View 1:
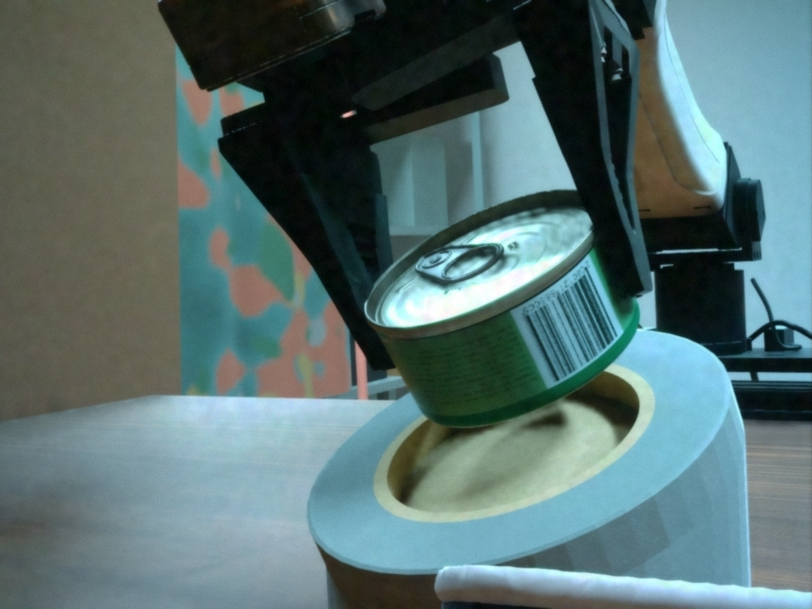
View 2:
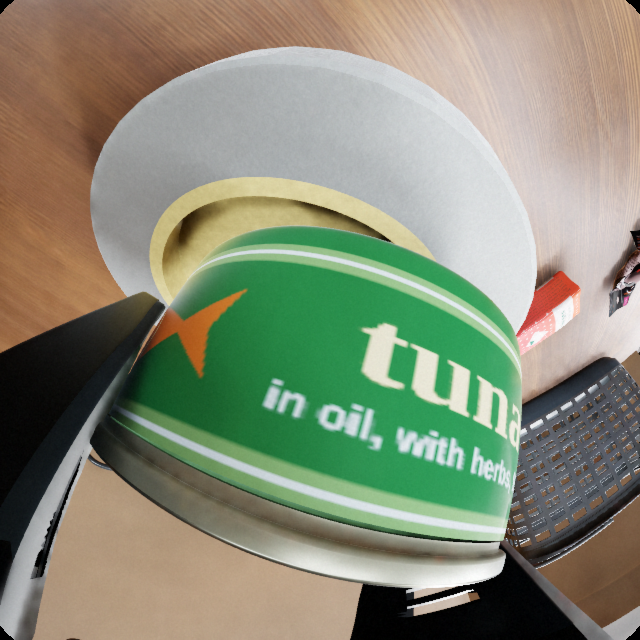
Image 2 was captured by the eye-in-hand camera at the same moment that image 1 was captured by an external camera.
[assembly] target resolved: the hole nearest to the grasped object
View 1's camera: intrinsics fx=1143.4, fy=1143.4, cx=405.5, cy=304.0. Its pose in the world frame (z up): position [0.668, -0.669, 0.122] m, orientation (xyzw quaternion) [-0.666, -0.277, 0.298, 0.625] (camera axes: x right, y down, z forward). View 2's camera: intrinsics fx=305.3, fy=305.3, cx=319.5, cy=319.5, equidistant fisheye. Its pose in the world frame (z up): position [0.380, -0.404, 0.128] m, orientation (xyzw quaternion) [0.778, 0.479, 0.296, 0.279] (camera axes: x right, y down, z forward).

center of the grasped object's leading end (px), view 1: (527, 356)
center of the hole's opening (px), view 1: (509, 433)
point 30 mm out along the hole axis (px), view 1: (475, 344)
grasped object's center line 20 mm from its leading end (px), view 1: (500, 301)
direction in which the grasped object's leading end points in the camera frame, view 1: [0.44, 0.83, 0.34]
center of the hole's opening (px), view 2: (287, 314)
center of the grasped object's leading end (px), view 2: (343, 355)
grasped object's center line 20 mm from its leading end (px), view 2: (315, 441)
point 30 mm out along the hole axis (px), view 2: (255, 416)
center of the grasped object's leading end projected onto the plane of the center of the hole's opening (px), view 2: (352, 303)
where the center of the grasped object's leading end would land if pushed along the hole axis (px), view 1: (542, 398)
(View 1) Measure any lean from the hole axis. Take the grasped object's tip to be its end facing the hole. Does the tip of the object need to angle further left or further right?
Further left
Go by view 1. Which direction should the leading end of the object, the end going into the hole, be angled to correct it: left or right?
left
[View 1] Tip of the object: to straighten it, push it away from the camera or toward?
Toward
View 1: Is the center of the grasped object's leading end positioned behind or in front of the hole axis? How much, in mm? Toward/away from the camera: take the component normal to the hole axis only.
behind, 15.4 mm
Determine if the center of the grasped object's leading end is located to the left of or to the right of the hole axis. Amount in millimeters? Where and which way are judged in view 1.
right, 13.0 mm
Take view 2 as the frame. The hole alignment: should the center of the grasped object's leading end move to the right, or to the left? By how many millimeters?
left, 15.9 mm
